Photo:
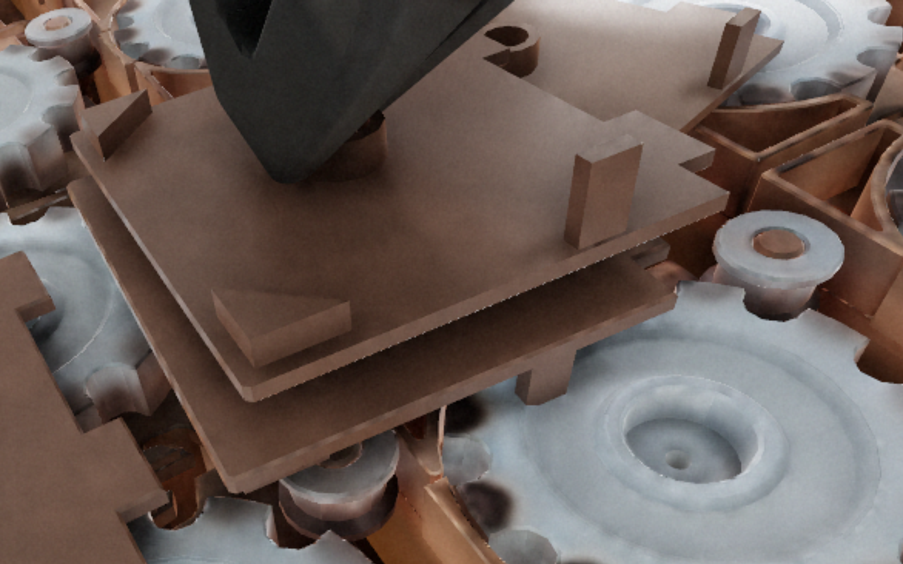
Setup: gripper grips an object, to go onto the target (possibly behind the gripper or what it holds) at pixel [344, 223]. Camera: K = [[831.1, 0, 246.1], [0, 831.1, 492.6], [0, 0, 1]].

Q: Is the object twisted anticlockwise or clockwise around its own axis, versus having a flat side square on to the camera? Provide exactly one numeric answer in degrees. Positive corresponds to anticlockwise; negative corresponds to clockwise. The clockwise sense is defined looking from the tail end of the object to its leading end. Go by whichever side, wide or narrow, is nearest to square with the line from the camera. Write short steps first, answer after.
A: Across its leading end, its midline runs from (141, 251) to (565, 94)
Square to the camera, that would run from (133, 195) to (615, 140)
So it's rolled about 27° anticlockwise
=> +27
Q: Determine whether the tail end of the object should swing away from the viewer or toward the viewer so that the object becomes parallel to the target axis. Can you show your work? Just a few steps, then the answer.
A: If it were straight, the object would be seen about 58° from end-on
It's seen about 62° from end-on
Its tail end leans 62 - 58 = 4° away from the viewer, so its leading end points toward the viewer
=> toward
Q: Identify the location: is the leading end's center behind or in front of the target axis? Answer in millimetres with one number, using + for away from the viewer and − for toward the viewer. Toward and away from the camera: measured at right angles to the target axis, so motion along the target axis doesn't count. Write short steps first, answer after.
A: Leading end at (363, 169), target at (344, 223)
Gap along the axis ≈ 5.5 mm
Pushed straight on, it lands at (364, 212)
Its miss has a component of 8.8 px away from the viewer
Scale that way ≈ 5.19 px/mm
Offset = 8.8 / 5.19 = 1.7 mm
=> +1.7
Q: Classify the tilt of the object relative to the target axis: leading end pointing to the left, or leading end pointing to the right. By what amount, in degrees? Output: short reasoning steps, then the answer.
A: Leading end at (363, 169)
10 mm back along its center line: (358, 76)
If it were straight, that would be at (361, 78)
The difference has a component of 2.3 px to the left
At about 10.05 px/mm, that's 2.3 / 10.05 = 0.2 mm
Its tail end leans asin(0.2 / 10) = 1° that way, so its leading end points to the right
=> 1 deg right
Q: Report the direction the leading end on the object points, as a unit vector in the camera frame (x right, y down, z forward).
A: [0.15, 0.66, 0.74]
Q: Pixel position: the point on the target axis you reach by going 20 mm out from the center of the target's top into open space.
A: (335, 42)
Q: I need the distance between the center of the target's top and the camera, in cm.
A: 10.1 cm
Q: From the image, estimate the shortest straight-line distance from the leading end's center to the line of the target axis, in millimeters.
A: 2.9
